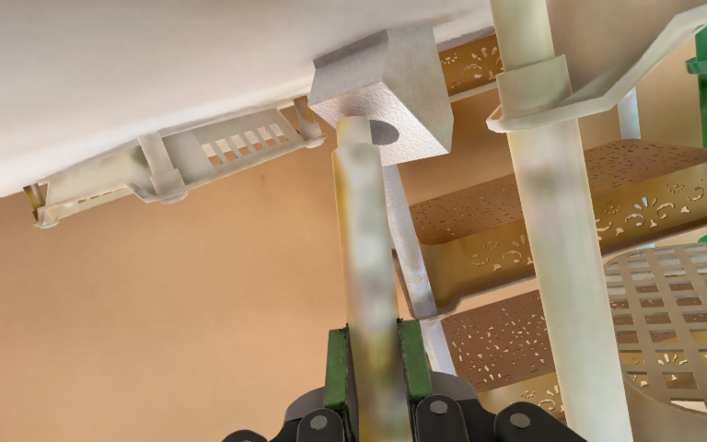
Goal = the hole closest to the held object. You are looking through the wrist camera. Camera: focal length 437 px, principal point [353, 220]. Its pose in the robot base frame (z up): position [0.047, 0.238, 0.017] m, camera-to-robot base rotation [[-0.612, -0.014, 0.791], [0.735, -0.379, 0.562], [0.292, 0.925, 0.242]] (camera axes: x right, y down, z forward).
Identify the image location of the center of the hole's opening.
[376, 133]

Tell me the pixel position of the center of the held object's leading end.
[352, 123]

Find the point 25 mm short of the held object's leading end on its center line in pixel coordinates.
[358, 183]

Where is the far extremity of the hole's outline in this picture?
[373, 144]

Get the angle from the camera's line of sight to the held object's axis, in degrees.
67.4

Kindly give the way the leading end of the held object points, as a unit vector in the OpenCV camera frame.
[-0.10, -0.98, 0.17]

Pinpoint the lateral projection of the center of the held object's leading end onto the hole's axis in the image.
[374, 142]

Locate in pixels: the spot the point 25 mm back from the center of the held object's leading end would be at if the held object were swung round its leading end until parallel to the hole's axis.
[342, 179]

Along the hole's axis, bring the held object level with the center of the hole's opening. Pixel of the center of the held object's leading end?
[354, 113]

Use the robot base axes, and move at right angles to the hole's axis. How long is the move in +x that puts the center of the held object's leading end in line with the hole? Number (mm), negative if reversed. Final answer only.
3.3

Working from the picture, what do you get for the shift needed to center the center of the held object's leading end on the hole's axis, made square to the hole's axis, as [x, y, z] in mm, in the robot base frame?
[3.3, 11.0, 10.7]

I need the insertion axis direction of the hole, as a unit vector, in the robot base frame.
[0.18, 0.66, -0.73]

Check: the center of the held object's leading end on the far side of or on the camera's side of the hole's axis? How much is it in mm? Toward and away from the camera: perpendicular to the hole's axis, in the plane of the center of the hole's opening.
11.9 mm to the camera's side

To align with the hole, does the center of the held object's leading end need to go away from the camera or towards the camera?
away

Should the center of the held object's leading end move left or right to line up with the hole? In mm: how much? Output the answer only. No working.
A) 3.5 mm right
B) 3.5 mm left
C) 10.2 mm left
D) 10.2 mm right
D

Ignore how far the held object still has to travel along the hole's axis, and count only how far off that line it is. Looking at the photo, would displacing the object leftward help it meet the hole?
No

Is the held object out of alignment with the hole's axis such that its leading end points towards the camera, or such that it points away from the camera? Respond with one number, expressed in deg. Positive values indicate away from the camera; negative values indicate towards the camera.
-9.0
